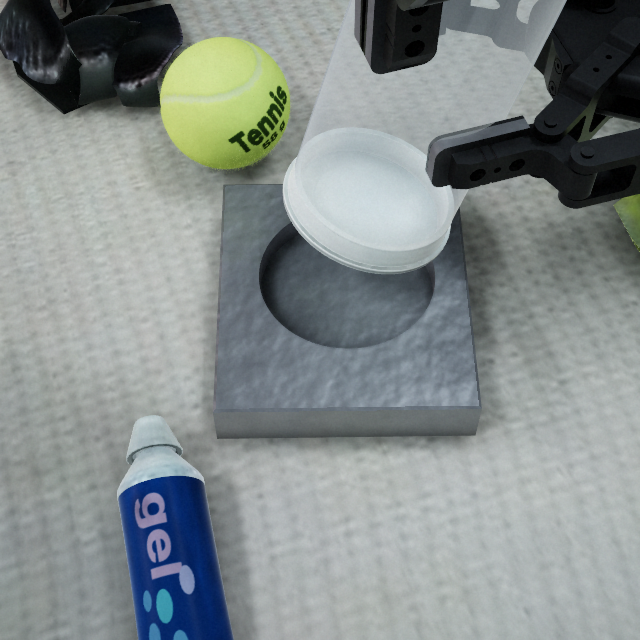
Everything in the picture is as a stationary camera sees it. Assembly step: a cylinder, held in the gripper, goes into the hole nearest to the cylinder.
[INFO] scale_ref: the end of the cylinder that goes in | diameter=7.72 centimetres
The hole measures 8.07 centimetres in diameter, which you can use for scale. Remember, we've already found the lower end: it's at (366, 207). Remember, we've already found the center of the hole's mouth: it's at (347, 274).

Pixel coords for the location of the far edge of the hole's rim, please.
(350, 206)
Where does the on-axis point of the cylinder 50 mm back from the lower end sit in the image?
(402, 124)
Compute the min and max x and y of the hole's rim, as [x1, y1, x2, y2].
[258, 206, 434, 348]
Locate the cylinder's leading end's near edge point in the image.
(366, 272)
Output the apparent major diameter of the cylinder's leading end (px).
174 px
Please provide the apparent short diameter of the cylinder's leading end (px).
119 px
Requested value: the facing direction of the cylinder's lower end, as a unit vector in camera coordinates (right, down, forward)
[-0.26, 0.60, 0.76]
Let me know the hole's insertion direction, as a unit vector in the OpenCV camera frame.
[0.00, 0.56, 0.83]
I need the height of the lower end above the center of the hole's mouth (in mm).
29.8 mm
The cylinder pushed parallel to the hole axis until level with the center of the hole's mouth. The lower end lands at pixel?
(364, 248)
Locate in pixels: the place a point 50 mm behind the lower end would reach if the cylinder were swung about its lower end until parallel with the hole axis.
(370, 127)
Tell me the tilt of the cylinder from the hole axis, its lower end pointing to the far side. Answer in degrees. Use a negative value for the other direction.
-5
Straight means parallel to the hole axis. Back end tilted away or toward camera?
away
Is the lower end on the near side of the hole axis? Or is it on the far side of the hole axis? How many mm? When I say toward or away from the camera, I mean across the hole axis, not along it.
Far side, 15.5 mm
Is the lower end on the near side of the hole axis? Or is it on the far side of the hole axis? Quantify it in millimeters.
Far side, 15.5 mm
